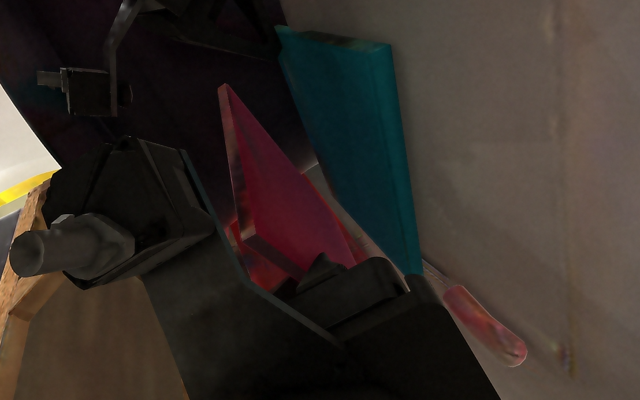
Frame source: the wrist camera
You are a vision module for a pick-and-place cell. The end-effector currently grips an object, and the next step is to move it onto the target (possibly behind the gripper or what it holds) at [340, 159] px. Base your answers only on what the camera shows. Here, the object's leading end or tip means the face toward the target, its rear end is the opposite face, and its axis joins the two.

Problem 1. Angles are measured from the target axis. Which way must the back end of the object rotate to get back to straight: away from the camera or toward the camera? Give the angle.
Toward the camera, 14°
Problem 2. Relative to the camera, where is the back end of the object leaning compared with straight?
Away from the camera
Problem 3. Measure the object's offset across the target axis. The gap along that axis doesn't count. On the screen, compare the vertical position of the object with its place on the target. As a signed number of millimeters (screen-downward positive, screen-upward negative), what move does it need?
-30.3 mm
